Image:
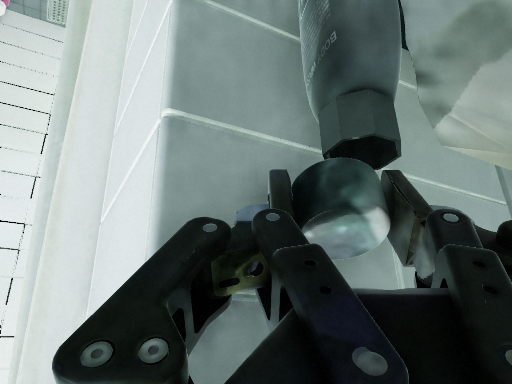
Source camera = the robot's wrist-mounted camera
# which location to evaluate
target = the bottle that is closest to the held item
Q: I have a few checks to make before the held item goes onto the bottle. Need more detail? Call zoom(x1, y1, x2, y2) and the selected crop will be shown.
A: zoom(220, 70, 470, 320)
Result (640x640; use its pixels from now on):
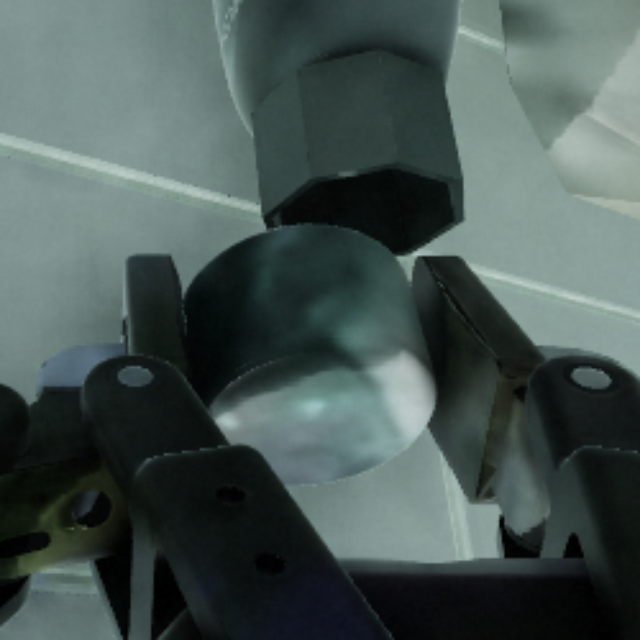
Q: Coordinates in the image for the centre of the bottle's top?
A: (365, 219)
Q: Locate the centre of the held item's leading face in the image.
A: (291, 302)
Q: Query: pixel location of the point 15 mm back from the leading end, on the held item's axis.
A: (305, 376)
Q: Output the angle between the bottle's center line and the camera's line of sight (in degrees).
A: 62 degrees
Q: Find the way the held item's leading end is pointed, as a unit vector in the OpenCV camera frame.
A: [-0.01, -0.75, 0.66]
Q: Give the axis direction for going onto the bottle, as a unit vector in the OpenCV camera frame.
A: [-0.02, -0.91, 0.42]
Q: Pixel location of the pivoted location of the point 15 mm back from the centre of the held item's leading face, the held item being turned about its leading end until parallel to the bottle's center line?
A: (301, 391)
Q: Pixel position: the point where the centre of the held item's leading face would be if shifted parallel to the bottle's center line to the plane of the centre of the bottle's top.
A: (285, 251)
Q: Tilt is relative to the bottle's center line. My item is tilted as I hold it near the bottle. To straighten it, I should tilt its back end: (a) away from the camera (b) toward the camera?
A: a
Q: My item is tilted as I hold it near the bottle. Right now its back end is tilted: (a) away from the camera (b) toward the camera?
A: b
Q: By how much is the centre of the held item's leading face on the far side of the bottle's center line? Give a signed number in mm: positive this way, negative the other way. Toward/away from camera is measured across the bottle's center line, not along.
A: 6.8
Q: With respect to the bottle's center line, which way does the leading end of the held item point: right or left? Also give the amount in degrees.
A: left, 4 degrees
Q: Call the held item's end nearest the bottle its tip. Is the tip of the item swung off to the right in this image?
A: No.
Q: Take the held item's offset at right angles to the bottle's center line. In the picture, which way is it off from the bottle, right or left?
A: left
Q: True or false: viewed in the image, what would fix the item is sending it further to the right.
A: True
